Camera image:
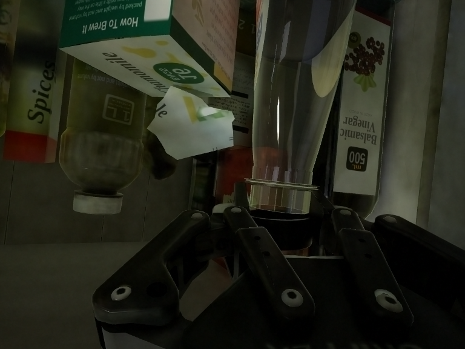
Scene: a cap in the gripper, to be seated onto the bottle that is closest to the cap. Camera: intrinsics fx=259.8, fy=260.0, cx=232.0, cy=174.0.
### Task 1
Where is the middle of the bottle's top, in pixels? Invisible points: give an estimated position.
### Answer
(277, 208)
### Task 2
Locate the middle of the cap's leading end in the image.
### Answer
(277, 213)
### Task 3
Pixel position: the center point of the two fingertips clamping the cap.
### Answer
(272, 195)
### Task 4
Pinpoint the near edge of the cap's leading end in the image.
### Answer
(277, 220)
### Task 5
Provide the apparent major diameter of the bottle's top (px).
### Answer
59 px
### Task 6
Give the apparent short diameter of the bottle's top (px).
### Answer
6 px
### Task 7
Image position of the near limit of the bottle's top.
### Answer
(277, 212)
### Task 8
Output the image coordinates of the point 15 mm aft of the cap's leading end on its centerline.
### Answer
(276, 239)
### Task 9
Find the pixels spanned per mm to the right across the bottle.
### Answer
1.7
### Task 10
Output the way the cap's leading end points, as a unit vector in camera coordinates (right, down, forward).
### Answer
[0.03, -1.00, -0.01]
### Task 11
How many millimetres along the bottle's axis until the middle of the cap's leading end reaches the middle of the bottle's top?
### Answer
3.0 mm
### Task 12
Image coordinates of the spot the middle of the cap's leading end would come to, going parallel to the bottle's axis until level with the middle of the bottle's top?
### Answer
(278, 208)
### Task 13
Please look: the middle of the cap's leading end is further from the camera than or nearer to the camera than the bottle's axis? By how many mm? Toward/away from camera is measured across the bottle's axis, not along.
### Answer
Can't tell exactly from this view: somewhere between 16.0 mm nearer and 8.0 mm further. A closer look or another angle would help.
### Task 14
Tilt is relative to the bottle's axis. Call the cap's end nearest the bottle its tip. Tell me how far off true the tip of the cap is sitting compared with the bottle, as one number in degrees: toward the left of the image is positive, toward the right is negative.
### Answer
5°
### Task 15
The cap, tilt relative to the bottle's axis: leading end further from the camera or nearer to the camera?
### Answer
nearer
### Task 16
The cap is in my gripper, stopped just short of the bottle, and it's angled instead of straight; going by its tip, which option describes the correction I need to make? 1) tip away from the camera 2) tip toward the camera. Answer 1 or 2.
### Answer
1
